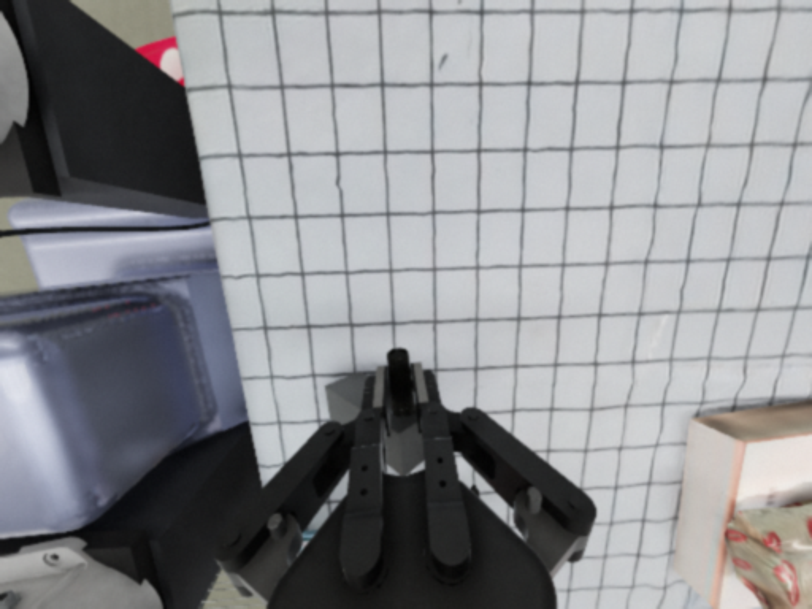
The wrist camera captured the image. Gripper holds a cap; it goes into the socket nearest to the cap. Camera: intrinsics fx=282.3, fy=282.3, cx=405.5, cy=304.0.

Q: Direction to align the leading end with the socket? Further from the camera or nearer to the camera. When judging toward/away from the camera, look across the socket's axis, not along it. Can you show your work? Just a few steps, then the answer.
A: Leading end at (403, 408), socket at (403, 409)
Gap along the axis ≈ 5.1 mm
Pushed straight in, it lands at (404, 415)
Its miss has a component of 5.7 px nearer to the camera
Scale that way ≈ 0.84 px/mm
Offset = 5.7 / 0.84 = 6.8 mm
=> Further

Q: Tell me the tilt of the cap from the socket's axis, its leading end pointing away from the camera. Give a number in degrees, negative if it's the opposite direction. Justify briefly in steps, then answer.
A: If it were straight, the cap would be seen about 58° from end-on
It's seen about 48° from end-on
Its tail end leans 58 - 48 = 10° nearer to the camera, so its leading end points further from the camera
=> +10

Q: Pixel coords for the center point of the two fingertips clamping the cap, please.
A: (400, 382)

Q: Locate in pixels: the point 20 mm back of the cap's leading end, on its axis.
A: (400, 384)

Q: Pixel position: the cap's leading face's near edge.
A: (404, 417)

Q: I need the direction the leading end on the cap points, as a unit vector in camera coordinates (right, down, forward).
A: [0.08, 0.92, 0.38]

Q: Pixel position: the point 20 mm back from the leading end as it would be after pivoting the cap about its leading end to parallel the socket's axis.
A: (401, 381)
